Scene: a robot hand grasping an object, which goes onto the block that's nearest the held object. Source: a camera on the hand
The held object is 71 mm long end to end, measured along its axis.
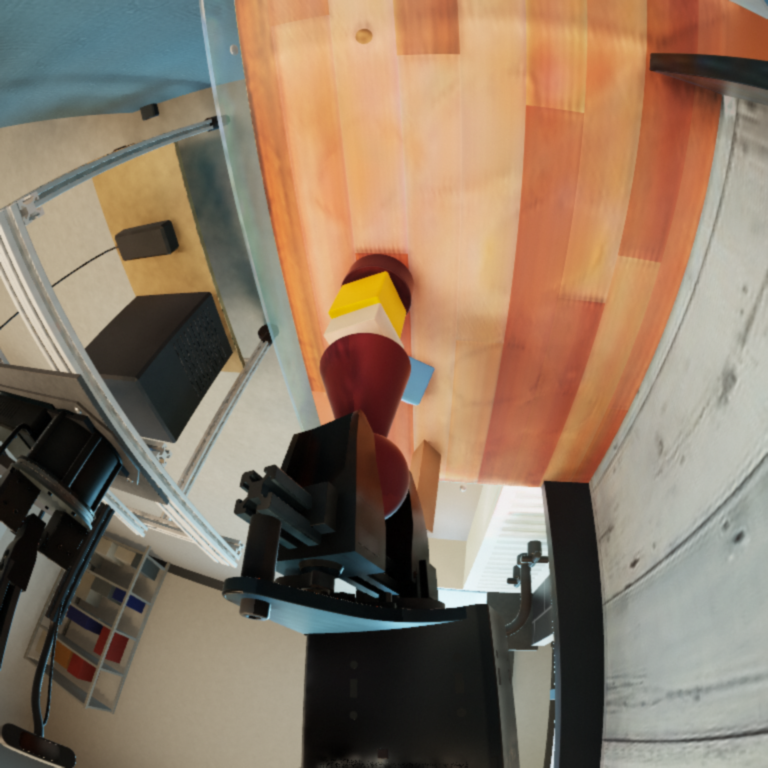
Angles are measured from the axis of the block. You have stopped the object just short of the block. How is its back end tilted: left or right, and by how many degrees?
Right, 11°

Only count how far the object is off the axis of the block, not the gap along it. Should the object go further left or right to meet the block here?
left

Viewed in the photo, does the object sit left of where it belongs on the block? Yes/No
No

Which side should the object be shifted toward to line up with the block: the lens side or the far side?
the far side

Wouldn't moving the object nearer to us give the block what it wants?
No
